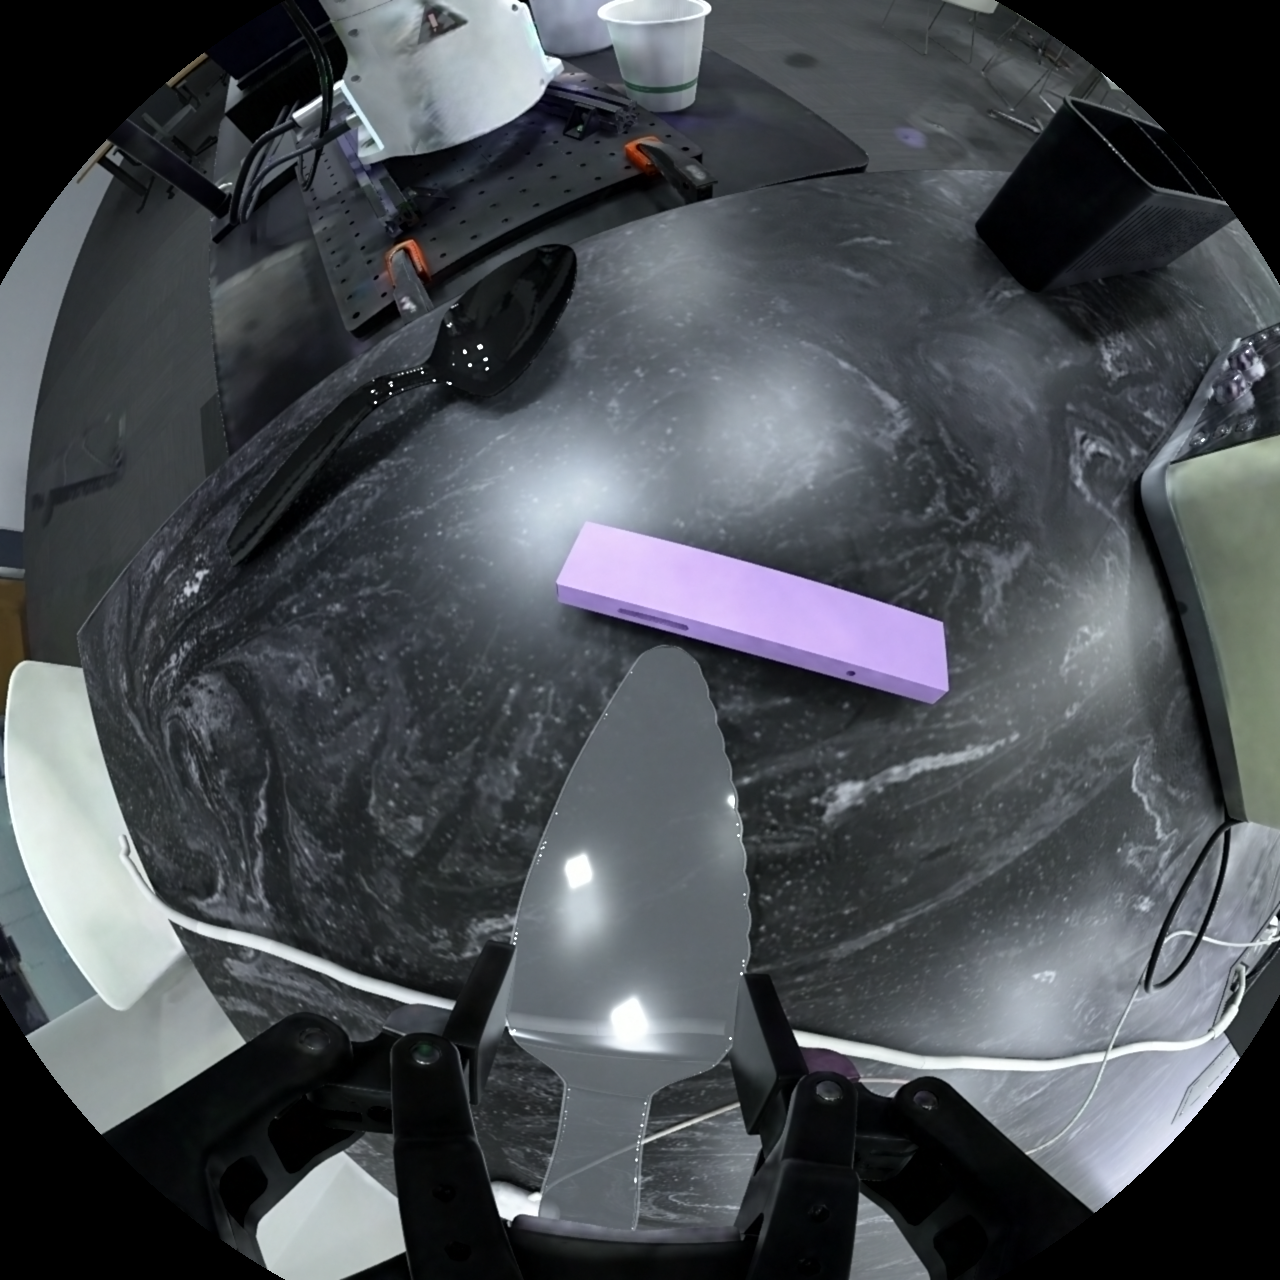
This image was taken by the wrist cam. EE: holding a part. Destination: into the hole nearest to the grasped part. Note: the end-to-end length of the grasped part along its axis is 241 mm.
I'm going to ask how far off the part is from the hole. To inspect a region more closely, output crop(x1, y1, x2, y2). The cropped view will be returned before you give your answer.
crop(510, 550, 870, 910)
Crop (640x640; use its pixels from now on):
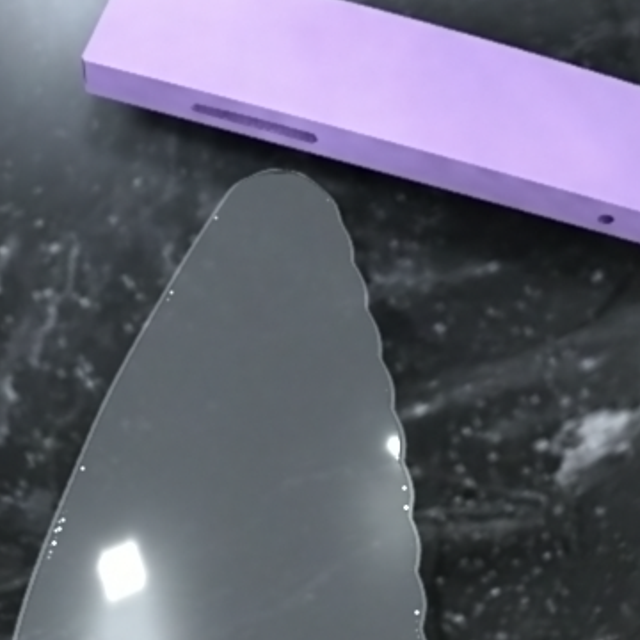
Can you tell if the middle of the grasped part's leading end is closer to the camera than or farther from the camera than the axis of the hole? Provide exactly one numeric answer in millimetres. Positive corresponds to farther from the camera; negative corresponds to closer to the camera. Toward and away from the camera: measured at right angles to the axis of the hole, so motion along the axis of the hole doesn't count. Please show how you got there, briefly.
Leading end at (286, 168), hole at (254, 122)
Gap along the axis ≈ 6.0 mm
Pushed straight in, it lands at (294, 142)
Its miss has a component of 7.1 px farther from the camera
Scale that way ≈ 3.11 px/mm
Offset = 7.1 / 3.11 = 2.3 mm
So: 2.3
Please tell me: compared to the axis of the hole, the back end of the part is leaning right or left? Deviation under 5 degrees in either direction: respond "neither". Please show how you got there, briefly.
Leading end at (286, 168)
50 mm back along its center line: (252, 437)
If it were straight, that would be at (210, 429)
The difference has a component of 42.5 px right
At about 6.43 px/mm, that's 42.5 / 6.43 = 6.6 mm
Its back end leans asin(6.6 / 50) = 8° that way, so its leading end points left
So: Right
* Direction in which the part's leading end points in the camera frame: [0.13, -0.83, 0.55]
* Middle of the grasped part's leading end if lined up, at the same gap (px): (245, 149)
